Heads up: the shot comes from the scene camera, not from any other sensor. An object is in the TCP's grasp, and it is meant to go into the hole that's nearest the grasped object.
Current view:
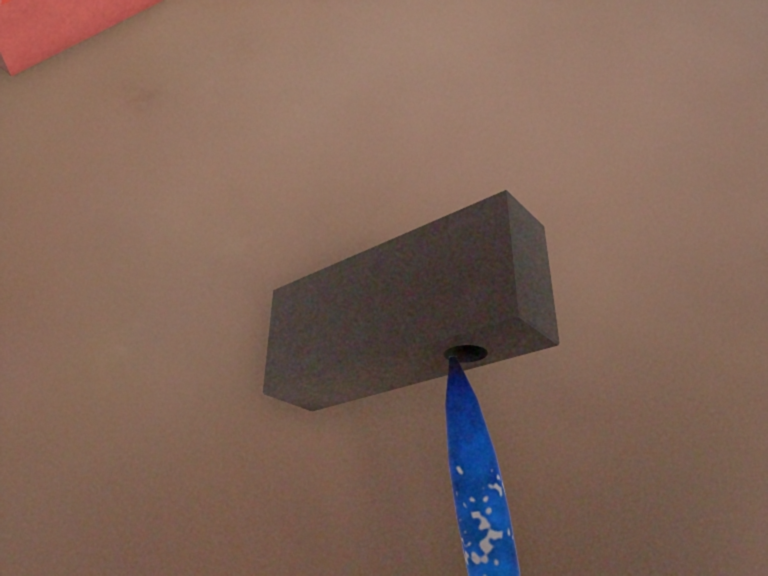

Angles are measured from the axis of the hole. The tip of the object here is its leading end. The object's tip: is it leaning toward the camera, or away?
toward
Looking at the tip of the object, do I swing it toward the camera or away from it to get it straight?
Away
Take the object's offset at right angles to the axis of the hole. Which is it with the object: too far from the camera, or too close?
Too close to the camera, 2.9 mm.
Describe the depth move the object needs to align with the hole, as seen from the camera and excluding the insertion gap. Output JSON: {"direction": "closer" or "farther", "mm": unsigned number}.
{"direction": "farther", "mm": 2.9}
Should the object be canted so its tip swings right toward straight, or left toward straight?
Right
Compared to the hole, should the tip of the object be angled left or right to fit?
Right.
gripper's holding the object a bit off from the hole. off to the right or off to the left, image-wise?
to the left
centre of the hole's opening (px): (465, 354)
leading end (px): (452, 356)
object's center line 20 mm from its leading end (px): (469, 447)
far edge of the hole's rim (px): (465, 362)
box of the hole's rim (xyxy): [443, 345, 487, 362]
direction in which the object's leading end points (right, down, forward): [-0.16, -0.96, 0.24]
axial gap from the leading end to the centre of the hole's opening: 1.7 mm
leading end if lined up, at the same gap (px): (465, 360)
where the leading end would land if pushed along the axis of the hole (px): (452, 349)
